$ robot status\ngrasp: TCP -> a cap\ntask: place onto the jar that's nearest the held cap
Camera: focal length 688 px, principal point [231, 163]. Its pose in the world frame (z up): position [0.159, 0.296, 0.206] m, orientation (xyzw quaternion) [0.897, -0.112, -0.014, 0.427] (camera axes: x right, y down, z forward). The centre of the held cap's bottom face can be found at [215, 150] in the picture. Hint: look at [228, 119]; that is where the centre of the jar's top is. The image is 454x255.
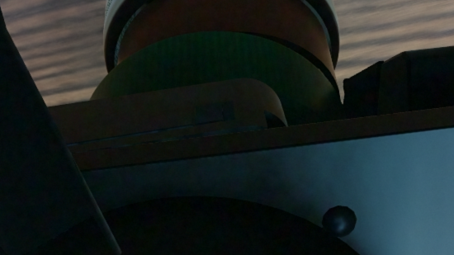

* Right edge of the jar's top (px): [341, 110]
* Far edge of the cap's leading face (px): [223, 244]
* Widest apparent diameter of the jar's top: 225 px
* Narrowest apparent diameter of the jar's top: 153 px
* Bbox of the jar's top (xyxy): [114, 31, 338, 188]
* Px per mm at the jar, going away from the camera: 2.6
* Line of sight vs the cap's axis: 38°
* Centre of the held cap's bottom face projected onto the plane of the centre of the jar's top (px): [213, 122]
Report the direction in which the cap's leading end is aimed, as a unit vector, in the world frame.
[-0.02, -0.20, -0.98]
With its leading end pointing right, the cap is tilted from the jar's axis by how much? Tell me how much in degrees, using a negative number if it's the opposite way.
1
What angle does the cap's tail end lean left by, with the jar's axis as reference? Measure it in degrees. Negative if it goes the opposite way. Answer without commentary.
1
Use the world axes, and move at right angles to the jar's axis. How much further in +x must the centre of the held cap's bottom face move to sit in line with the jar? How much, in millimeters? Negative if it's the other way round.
4.2
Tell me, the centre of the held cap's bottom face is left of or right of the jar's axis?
Left
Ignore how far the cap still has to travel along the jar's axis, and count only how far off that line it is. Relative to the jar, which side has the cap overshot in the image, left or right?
Left
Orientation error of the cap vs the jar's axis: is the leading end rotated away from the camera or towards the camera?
Away
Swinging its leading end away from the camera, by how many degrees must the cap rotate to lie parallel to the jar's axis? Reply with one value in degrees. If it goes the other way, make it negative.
-12
